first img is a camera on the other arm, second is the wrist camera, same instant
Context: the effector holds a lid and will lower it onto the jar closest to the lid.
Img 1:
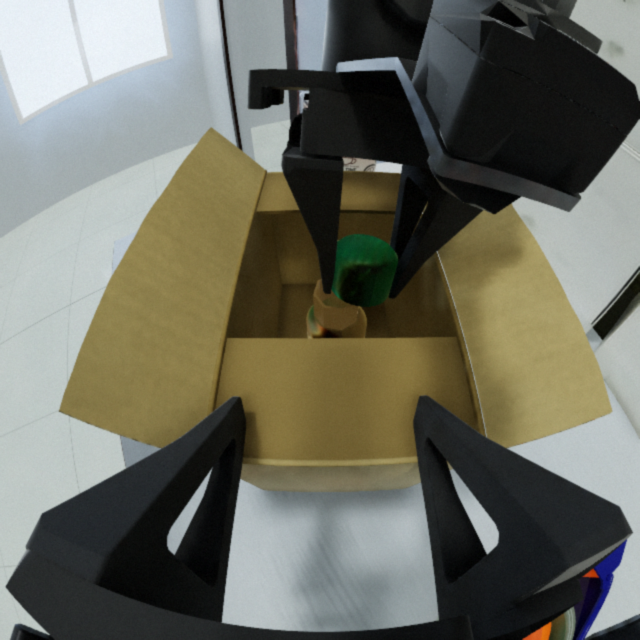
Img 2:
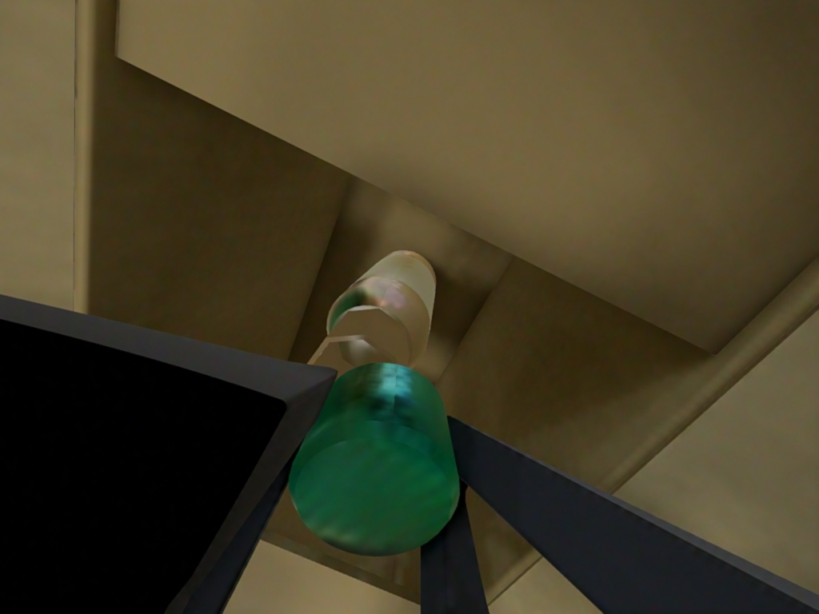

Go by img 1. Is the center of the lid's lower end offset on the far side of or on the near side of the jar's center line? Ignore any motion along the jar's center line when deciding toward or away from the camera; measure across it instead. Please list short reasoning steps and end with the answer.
Img 1: leading end at x=359, y=285, jar at x=337, y=290
Img 2: leading end at x=384, y=418, jar at x=354, y=377
Let g be the gap along the axis, d the offset away from img 1's camera, and s the offset to the right in img 1
s ≈ 11.6 mm
In img 1 it looks 3.6 mm out along the axis: 0.65 g + 0.76 d - 0.04 s = 3.6
In img 2 it looks 6.0 mm out along the axis: 0.61 g - 0.79 d + 0.08 s = 6.0
Solving: g = 7.2 mm, d = -0.8 mm
Answer: Near side
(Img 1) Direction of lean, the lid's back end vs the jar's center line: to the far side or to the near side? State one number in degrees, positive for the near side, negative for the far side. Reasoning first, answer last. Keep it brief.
If it were straight, the lid would be seen about 42° from end-on
It's seen about 49° from end-on
Its back end leans 49 - 42 = 7° to the far side, so its leading end points to the near side
Answer: -7
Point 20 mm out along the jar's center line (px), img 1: x=338, y=264
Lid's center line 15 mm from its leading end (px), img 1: x=364, y=263
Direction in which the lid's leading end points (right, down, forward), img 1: [-0.08, 0.66, 0.75]
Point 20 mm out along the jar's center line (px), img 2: x=327, y=432
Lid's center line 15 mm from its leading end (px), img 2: x=379, y=466
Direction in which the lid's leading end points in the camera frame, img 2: [-0.02, -0.29, 0.96]
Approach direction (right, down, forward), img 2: [0.10, -0.35, 0.93]
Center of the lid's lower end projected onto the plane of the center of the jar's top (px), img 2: x=389, y=400
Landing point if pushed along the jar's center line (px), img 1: x=358, y=294
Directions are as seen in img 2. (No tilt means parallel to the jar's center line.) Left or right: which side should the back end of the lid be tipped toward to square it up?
Left
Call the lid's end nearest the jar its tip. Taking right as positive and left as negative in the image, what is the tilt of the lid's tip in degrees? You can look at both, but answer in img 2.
-6°
